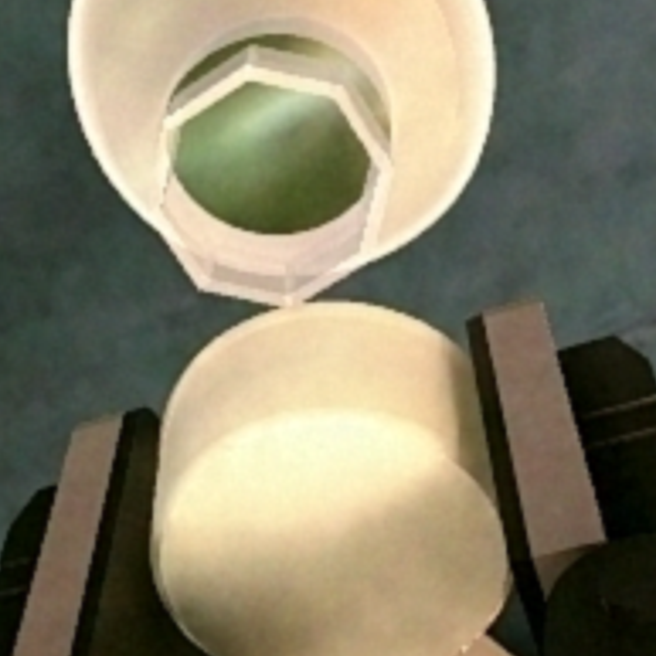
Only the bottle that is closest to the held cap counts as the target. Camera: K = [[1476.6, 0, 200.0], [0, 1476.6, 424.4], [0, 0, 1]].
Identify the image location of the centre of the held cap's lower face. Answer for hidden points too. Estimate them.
(330, 451)

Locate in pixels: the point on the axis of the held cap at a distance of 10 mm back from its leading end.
(331, 516)

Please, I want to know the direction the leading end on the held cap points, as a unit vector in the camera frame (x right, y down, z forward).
[0.06, -0.55, 0.83]

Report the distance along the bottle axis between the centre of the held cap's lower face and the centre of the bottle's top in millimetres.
Hard to tell when looking along the axis: about 24 to 41 mm. A look from the side would help.

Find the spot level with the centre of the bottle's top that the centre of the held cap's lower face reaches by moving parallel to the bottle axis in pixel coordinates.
(327, 350)

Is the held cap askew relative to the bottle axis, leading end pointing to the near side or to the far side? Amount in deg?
10 degrees to the near side

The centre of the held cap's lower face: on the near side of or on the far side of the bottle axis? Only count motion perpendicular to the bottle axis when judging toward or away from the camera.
Far side

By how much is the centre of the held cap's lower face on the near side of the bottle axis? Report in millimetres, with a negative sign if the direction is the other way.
-17.6

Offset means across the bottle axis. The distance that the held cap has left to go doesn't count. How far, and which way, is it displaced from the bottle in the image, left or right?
6.9 mm right

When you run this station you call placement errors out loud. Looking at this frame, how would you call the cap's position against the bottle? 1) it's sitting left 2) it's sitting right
2

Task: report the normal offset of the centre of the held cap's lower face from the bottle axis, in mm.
18.9
